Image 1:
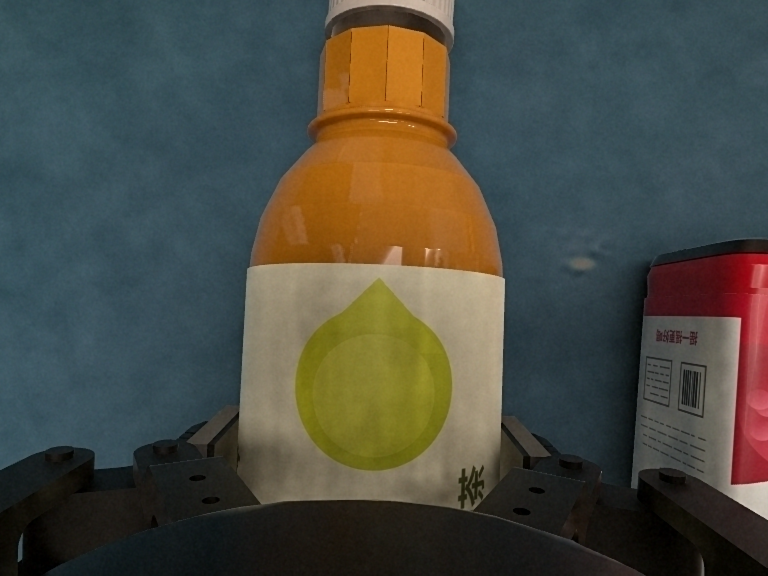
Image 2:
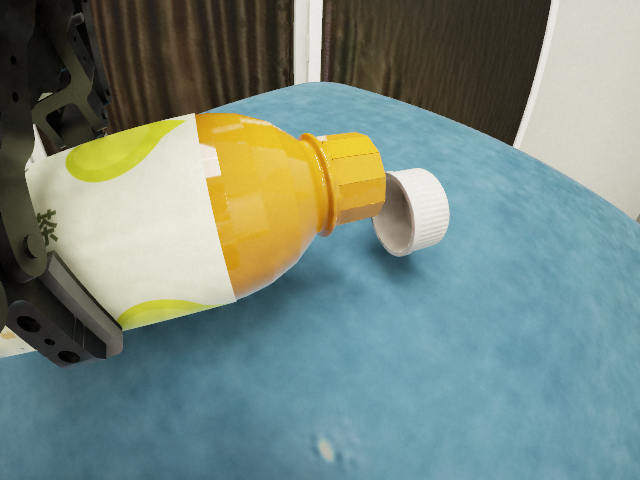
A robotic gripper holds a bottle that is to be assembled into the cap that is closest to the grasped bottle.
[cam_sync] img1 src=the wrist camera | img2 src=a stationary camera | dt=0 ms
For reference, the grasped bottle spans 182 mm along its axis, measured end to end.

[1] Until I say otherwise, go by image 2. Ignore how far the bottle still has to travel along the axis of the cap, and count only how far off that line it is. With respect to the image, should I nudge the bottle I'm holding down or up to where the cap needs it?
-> down

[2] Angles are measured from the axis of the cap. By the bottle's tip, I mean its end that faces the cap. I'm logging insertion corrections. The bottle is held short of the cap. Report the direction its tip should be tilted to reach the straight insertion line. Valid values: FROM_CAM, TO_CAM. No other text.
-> TO_CAM

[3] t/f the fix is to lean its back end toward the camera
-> false

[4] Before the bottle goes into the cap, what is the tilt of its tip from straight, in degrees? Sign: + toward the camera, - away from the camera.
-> -2°

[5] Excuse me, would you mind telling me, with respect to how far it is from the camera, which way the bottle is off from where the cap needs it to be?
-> Too near the camera

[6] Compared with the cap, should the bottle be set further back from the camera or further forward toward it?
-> Further back

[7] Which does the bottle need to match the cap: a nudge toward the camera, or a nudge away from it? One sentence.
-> It needs a nudge away from the camera.
